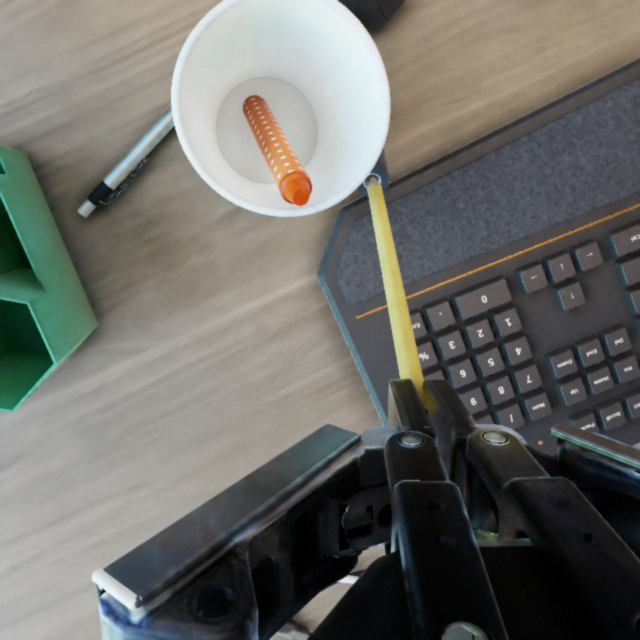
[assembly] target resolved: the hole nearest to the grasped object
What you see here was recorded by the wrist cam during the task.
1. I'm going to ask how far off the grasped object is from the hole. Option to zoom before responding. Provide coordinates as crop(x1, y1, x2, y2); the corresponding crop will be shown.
crop(320, 140, 420, 240)
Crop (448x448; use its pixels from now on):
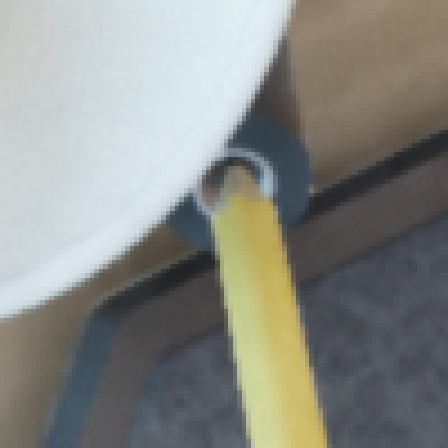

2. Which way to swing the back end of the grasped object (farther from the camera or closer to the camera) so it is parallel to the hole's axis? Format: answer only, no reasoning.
Farther

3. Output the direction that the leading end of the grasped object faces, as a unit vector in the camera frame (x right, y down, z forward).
[-0.02, -0.65, 0.76]

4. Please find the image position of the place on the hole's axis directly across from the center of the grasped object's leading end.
(237, 212)

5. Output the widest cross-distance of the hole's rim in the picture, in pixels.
70

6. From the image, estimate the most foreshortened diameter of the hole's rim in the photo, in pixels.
61

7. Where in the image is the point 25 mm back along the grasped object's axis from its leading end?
(253, 261)

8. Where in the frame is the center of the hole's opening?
(233, 186)

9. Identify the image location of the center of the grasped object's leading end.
(232, 155)

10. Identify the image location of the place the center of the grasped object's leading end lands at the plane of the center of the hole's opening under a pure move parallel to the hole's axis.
(228, 129)

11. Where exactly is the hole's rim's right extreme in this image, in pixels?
(268, 180)

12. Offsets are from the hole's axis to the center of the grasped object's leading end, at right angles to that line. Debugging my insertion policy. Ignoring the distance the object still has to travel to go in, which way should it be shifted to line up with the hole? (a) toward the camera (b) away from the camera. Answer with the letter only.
b

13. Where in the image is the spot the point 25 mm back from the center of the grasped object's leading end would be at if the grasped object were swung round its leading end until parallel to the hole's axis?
(248, 277)
